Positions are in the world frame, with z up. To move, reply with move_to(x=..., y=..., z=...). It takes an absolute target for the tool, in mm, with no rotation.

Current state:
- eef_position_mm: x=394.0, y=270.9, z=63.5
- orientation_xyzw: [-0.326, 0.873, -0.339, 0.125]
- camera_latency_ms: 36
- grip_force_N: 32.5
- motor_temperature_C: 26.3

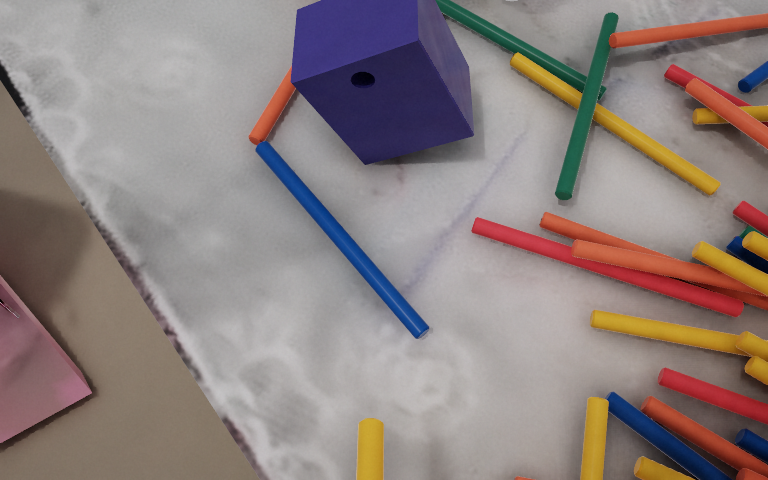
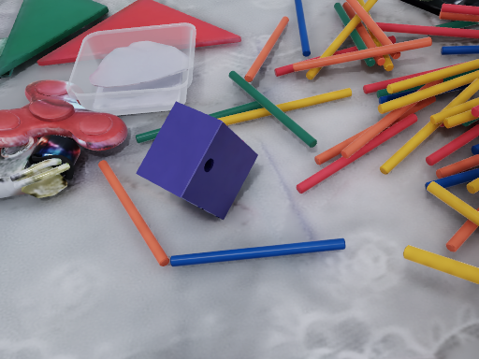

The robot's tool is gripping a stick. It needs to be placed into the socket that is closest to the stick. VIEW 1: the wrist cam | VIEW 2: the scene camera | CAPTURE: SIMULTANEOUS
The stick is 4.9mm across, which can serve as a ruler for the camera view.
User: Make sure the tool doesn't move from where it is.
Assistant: move_to(x=394.0, y=270.9, z=63.5)
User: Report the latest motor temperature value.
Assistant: 26.3 C
